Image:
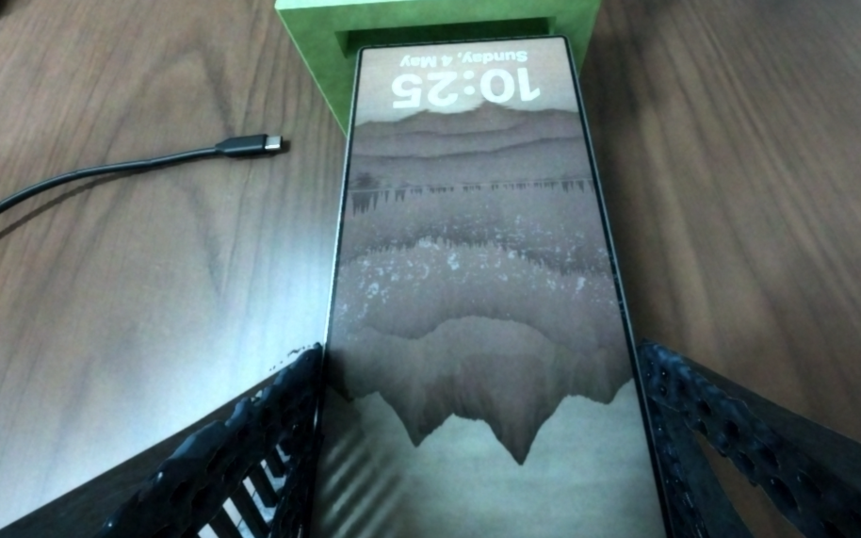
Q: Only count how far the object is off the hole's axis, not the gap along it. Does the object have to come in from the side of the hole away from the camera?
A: Yes
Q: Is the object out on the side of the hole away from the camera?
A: Yes
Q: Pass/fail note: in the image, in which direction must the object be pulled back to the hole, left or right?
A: Left
